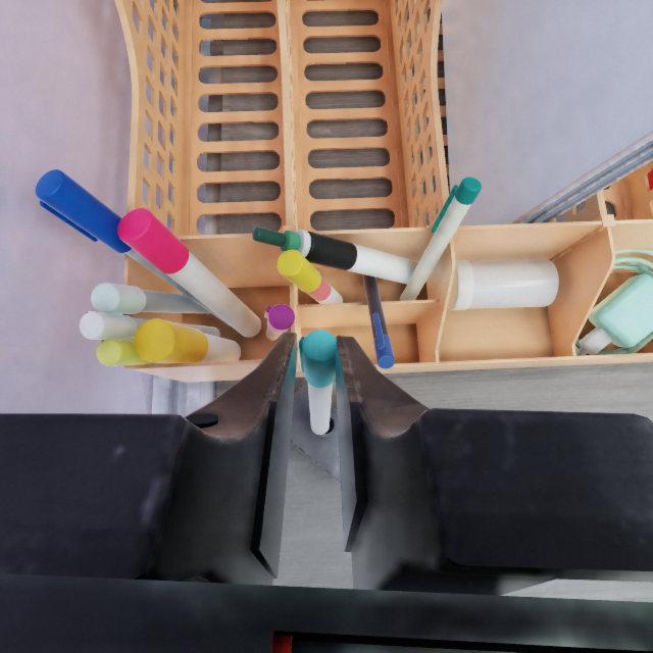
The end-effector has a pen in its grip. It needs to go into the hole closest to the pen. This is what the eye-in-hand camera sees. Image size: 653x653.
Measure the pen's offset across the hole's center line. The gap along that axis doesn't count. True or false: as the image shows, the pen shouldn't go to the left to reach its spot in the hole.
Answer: True
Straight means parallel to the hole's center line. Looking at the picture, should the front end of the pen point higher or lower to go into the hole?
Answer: higher
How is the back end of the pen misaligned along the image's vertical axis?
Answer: Tilted up
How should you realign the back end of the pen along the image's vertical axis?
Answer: Tilt it down
